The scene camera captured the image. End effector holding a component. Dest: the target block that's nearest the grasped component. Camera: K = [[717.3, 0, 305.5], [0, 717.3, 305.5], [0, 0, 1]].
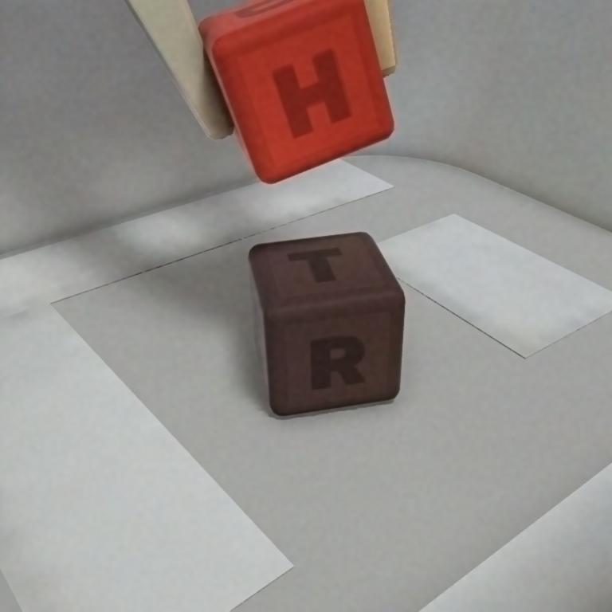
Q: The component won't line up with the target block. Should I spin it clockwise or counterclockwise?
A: Spin it 3.0° clockwise.
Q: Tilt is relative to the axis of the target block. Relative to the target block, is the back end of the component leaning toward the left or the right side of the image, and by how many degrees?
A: Toward the left side, 15.8 degrees
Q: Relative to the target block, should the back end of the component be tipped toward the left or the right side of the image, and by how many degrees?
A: Toward the right side, 15.8 degrees
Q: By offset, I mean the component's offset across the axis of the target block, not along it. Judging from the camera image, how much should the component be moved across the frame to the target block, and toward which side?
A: 1 mm toward the right
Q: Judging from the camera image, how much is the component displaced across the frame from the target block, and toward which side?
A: 1 mm toward the left
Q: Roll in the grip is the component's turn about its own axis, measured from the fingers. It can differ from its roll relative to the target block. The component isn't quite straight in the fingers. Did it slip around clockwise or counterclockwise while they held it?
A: It slipped around counterclockwise, 1.5 degrees.
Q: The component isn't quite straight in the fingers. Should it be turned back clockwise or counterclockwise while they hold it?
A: It should be turned back clockwise, 1.5 degrees.
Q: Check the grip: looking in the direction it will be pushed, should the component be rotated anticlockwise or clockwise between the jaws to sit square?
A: It should be rotated clockwise between the jaws.
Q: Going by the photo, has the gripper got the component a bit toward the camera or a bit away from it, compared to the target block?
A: A bit away from the camera, 17 mm.
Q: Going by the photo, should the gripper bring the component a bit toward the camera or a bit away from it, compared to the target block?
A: A bit toward the camera, 17 mm.
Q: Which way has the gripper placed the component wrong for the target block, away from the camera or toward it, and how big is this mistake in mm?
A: Away from the camera, 17 mm.
